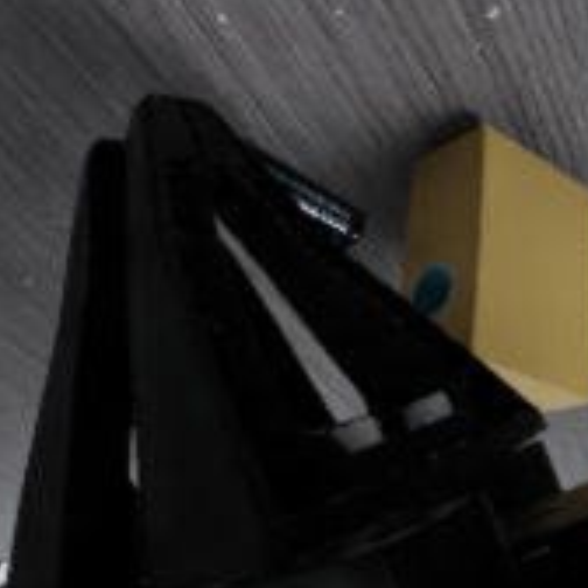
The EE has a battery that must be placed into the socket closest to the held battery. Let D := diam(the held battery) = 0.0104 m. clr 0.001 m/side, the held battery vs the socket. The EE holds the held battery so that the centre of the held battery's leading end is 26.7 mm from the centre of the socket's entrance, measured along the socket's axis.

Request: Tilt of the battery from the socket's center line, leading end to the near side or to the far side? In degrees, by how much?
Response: Far side, 5.6 degrees
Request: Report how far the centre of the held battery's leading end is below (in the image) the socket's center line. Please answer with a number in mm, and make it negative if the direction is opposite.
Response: -5.0
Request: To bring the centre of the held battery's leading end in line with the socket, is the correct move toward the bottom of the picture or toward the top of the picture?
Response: Down
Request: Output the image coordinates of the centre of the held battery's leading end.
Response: (350, 229)
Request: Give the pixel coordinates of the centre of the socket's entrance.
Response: (431, 291)
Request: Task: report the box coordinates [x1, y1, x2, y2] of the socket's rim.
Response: [412, 266, 450, 318]
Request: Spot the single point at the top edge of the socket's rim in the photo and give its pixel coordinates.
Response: (442, 266)
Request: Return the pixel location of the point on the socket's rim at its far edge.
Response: (416, 284)
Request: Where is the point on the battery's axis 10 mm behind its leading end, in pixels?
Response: (315, 209)
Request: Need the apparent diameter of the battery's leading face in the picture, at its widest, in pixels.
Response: 50 px
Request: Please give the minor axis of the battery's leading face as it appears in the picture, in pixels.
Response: 30 px
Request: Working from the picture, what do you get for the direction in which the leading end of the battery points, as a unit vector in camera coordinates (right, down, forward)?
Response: [0.80, 0.45, 0.40]
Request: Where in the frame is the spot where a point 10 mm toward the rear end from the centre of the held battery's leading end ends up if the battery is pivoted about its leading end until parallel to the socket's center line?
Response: (311, 211)
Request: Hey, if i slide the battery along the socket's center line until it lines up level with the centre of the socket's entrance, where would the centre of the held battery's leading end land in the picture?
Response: (442, 272)
